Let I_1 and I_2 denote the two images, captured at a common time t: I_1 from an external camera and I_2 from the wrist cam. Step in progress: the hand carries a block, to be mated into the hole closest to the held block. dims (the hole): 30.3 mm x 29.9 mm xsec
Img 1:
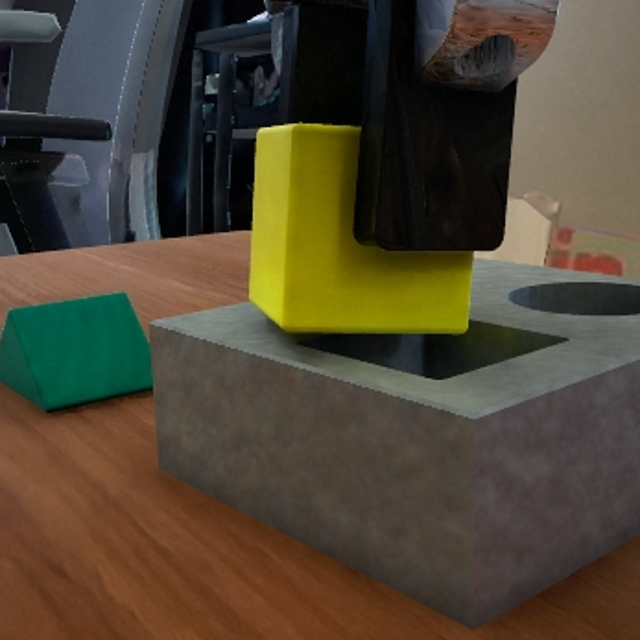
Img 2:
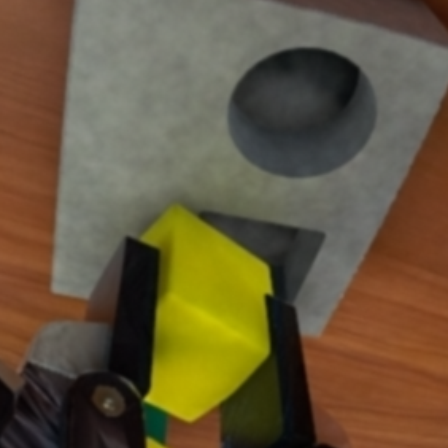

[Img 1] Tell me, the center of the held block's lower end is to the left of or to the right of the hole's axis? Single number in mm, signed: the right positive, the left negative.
-12.4
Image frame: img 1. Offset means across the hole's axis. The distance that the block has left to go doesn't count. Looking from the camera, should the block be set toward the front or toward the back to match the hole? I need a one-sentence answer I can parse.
It should be set toward the front.
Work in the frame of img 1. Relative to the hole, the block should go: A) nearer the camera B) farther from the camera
A
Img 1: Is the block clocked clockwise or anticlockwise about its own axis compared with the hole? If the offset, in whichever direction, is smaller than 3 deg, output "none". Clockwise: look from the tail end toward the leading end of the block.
clockwise
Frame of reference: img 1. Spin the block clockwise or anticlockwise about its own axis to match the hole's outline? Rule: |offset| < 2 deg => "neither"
anticlockwise
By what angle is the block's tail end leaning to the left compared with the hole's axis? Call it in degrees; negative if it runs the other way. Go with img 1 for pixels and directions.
-5
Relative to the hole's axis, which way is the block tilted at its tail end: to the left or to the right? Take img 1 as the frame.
right
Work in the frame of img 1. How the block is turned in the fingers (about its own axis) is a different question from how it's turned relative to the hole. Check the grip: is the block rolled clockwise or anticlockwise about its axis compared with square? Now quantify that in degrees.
10 deg clockwise
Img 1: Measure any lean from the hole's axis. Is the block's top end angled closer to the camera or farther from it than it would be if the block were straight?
It's angled farther from the camera.
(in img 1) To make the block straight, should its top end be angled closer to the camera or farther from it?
It should be angled closer to the camera.
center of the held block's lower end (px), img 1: x=350, y=318
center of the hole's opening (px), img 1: x=430, y=341
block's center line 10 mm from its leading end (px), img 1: x=354, y=256
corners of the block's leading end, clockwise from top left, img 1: x=247, y=302, x=407, y=305, x=469, y=335, x=280, y=333
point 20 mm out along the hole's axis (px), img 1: x=430, y=210
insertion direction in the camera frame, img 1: [0.03, 0.98, 0.21]
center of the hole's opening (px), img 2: x=247, y=268
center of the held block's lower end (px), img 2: x=184, y=271
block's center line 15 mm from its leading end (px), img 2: x=182, y=316
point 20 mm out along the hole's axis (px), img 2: x=248, y=334
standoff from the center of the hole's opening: 1.9 mm
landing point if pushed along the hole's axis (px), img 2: x=184, y=265
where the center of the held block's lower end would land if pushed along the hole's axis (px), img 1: x=351, y=329
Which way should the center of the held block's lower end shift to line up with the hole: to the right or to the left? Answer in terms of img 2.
right
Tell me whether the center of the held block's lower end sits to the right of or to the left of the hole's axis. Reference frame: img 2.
left
